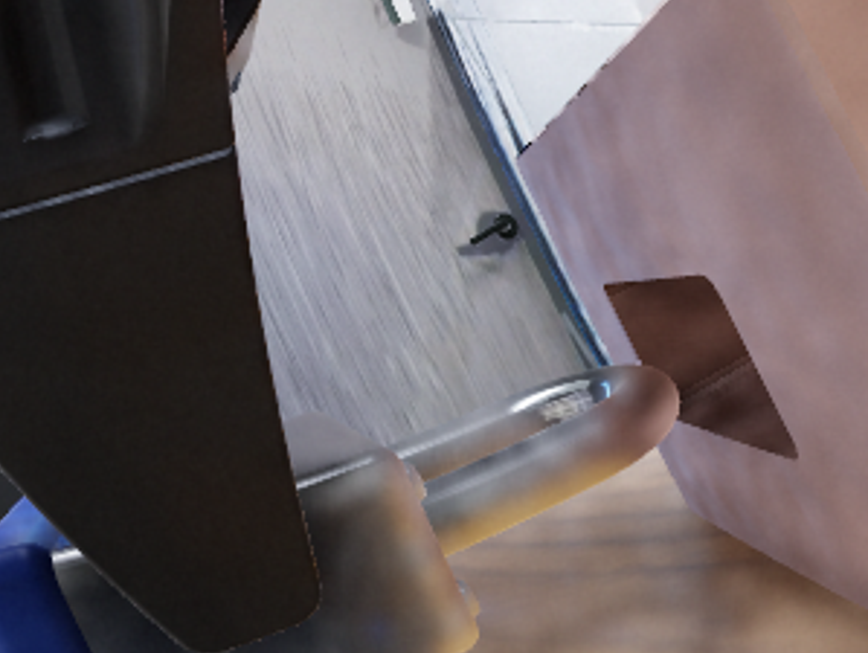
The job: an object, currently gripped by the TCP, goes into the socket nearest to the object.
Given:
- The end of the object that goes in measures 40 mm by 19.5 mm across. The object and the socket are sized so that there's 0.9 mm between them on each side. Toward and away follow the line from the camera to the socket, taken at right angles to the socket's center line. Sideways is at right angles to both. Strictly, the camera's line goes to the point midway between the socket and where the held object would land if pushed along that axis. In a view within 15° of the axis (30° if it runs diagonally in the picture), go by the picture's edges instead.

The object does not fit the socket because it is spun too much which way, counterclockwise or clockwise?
clockwise
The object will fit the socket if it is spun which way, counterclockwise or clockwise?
counterclockwise
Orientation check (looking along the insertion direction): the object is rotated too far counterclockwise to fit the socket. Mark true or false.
False
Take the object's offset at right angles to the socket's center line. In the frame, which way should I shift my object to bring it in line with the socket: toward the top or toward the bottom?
top
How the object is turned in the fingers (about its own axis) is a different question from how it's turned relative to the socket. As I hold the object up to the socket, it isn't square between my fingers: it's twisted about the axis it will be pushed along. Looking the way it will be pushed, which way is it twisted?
Clockwise
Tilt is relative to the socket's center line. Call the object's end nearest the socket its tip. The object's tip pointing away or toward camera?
away
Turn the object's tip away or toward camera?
toward
